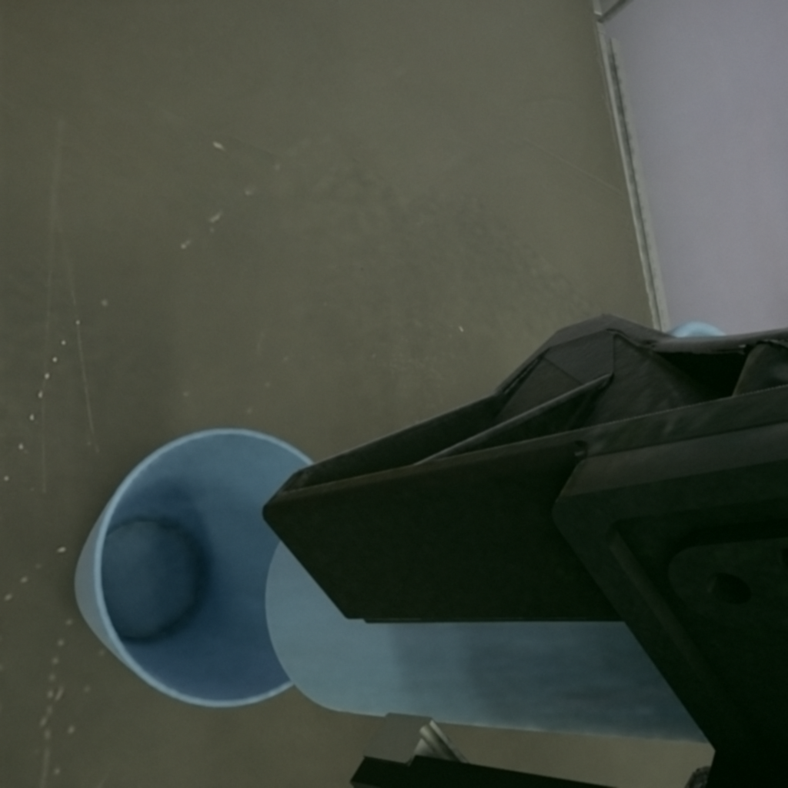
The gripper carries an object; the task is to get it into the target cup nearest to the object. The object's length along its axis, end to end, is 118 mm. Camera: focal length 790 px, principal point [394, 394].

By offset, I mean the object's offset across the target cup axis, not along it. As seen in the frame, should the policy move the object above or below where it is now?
Above
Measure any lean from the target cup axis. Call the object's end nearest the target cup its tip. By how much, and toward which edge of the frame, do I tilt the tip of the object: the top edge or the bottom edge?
5.2° toward the top edge
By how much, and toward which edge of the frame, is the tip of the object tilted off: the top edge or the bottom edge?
5.2° toward the bottom edge
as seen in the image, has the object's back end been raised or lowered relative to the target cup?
it's been raised.
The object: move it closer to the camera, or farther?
Closer
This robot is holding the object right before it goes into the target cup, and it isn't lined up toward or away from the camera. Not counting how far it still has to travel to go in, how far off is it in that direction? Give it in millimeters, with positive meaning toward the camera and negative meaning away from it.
-16.6 mm
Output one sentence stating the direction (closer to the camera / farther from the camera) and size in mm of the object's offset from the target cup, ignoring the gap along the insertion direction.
The object is 16.6 mm farther from the camera.
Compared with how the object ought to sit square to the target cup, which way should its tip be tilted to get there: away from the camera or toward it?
Away from the camera
